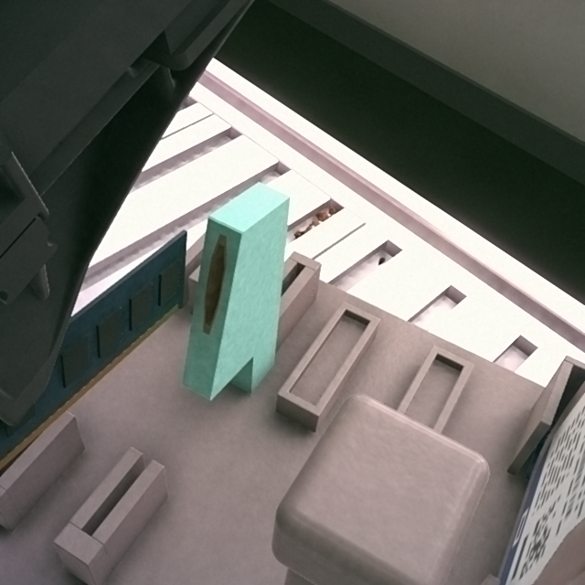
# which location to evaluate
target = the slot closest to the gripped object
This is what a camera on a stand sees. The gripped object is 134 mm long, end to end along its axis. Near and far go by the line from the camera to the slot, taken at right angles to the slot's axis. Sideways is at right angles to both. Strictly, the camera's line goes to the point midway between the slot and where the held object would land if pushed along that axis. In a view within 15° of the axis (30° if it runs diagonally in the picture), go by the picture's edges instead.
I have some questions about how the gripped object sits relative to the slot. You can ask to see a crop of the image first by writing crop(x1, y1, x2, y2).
crop(0, 170, 340, 510)
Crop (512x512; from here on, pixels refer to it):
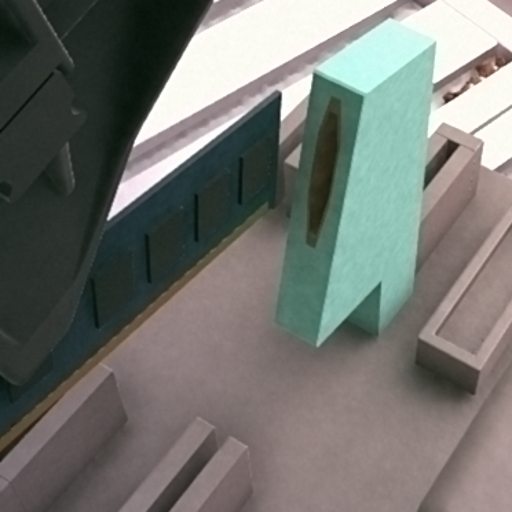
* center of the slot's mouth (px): (322, 176)
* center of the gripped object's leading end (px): (276, 149)
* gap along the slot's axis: 2.5 mm
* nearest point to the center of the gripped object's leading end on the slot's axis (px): (316, 181)
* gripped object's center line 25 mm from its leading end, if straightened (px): (197, 207)
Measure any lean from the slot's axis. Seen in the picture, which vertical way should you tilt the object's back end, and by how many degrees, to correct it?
Up, 3°
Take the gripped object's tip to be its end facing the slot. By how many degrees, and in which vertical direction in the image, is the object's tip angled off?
3° up
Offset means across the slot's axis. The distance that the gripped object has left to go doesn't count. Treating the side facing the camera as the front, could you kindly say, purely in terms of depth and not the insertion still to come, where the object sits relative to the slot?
Behind it
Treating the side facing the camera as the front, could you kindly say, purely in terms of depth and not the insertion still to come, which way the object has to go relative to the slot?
Toward the front
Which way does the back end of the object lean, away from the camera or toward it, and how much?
Away from the camera, 6 degrees.
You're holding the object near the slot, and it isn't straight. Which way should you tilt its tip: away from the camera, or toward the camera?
away
